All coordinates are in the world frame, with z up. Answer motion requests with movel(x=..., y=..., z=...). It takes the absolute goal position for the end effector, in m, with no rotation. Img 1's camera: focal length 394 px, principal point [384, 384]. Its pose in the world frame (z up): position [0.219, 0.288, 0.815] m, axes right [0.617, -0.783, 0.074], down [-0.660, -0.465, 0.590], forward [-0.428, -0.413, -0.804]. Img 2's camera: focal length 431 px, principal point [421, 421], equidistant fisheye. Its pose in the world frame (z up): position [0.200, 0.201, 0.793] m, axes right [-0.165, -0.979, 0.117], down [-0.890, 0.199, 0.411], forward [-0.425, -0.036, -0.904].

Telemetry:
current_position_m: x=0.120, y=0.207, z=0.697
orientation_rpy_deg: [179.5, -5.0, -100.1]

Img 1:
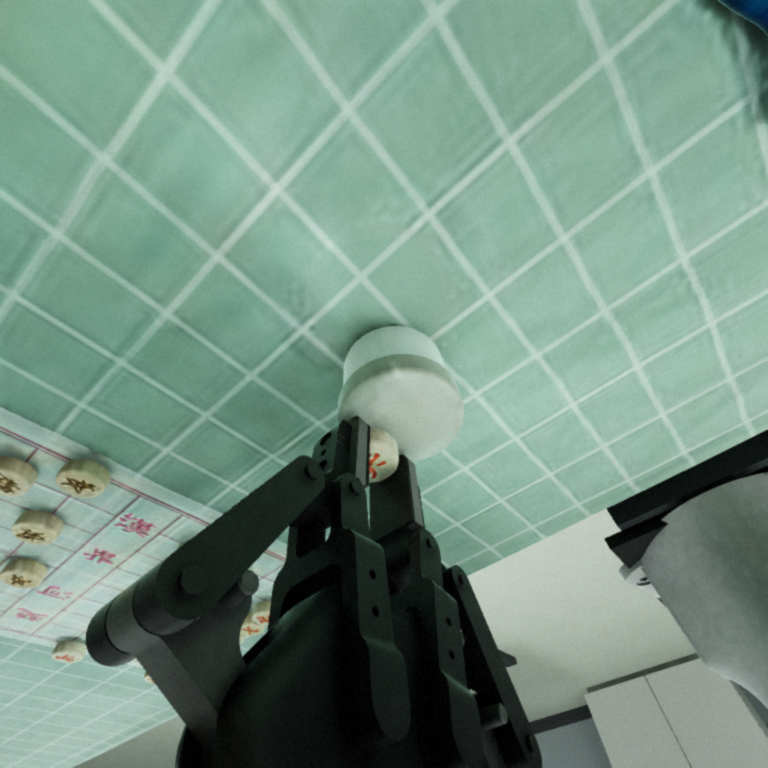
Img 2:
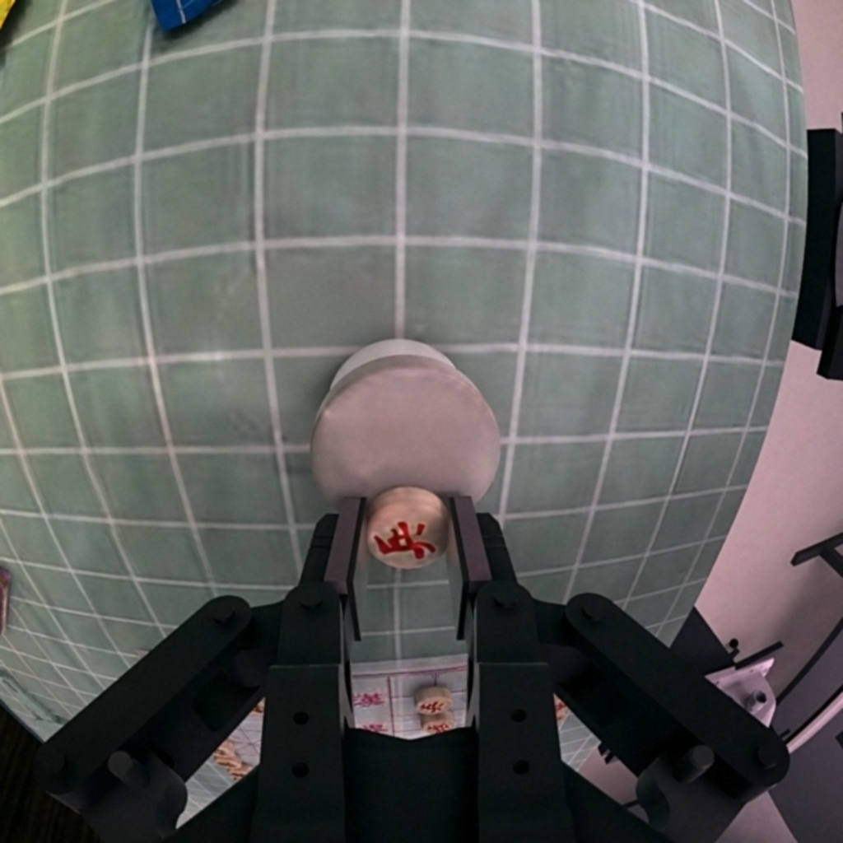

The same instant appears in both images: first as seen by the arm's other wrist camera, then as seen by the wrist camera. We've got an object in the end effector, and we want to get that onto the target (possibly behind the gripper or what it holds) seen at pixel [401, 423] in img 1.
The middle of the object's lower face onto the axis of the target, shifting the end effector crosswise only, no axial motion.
movel(x=0.139, y=0.203, z=0.697)
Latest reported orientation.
[179.5, -5.0, -100.1]
